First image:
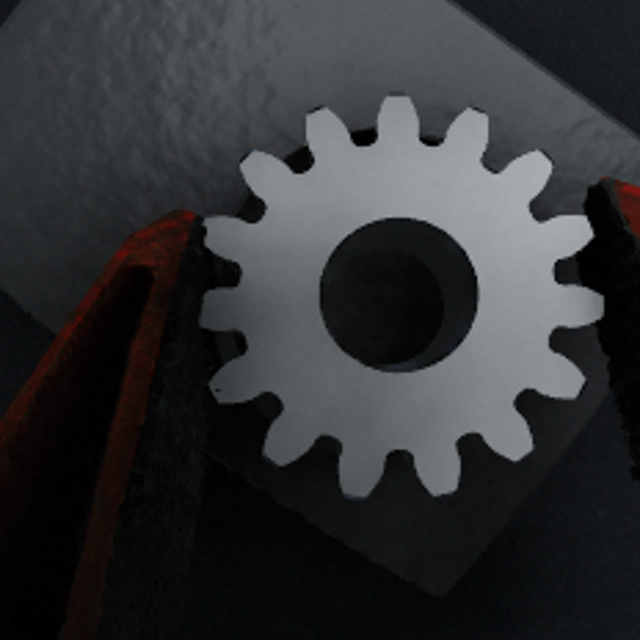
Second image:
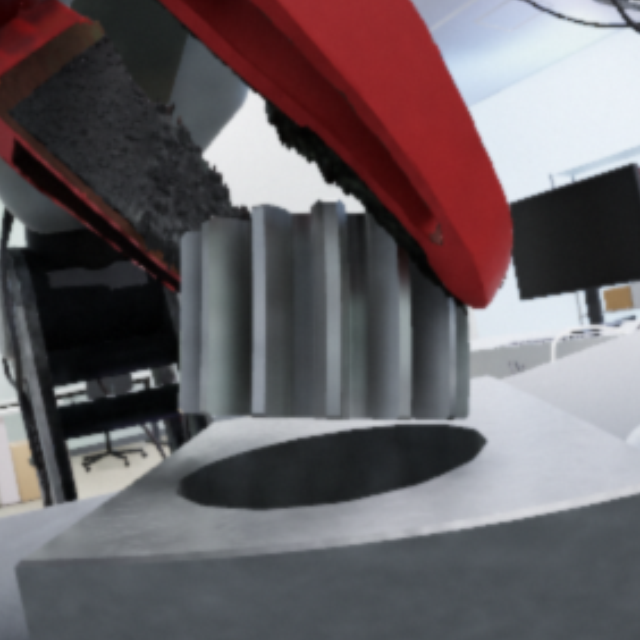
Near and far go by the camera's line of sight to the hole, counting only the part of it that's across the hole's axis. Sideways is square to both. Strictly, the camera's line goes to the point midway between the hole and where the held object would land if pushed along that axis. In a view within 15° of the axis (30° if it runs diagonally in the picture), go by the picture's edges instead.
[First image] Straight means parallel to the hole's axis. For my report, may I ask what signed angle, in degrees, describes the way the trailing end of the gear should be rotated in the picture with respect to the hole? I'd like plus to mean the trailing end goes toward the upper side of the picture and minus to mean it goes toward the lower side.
-13°

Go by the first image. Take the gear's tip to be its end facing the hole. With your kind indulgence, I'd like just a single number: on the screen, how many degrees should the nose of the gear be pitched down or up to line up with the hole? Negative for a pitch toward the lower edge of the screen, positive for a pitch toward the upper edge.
+13°

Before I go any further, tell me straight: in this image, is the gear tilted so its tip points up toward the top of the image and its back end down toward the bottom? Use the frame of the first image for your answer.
No
